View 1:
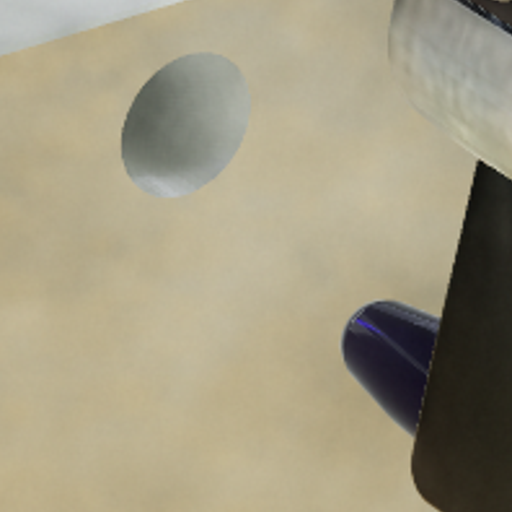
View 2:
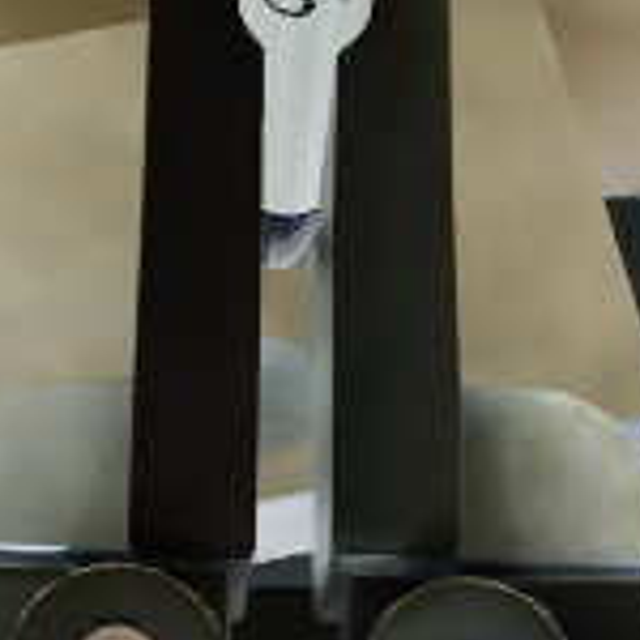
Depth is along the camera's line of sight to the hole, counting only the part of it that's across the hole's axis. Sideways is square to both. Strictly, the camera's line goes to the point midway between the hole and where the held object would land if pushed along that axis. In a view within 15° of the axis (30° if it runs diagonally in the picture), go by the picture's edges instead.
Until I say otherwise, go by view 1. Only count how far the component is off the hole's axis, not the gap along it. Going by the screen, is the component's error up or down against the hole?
The error is down on the screen.
